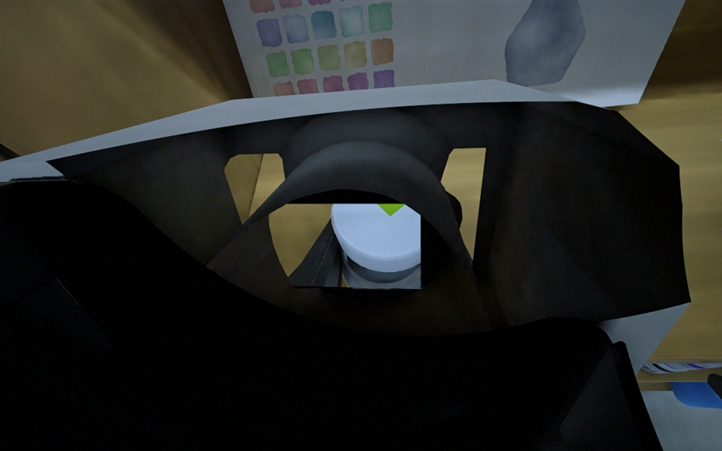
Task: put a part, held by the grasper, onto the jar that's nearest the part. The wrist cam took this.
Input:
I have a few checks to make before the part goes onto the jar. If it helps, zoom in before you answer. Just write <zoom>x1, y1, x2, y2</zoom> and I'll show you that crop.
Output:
<zoom>290, 150, 480, 340</zoom>
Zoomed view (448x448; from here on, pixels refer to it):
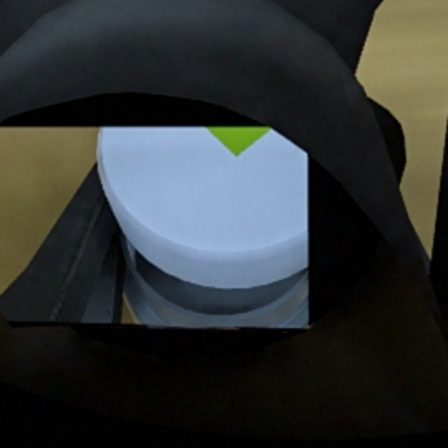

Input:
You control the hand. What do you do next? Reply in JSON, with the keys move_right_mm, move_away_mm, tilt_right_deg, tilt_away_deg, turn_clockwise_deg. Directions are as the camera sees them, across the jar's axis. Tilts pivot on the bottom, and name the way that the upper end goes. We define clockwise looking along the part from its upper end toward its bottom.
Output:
{"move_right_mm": -2.7, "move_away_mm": -4.8, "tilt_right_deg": 0, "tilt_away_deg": 2, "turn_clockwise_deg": 0}

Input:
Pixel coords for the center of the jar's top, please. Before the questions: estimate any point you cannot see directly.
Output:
(221, 221)

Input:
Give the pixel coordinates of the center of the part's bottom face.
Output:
(231, 172)

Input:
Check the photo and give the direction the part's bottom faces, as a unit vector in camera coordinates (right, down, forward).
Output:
[0.12, 0.48, 0.87]

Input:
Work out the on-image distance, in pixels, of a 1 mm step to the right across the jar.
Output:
5.0

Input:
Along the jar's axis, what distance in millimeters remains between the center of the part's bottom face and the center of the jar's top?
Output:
11 mm

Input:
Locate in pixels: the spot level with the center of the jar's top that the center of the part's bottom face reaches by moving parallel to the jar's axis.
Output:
(232, 199)

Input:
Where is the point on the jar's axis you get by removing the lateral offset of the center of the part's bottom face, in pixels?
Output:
(218, 195)

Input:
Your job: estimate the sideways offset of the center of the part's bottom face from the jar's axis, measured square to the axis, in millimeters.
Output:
5
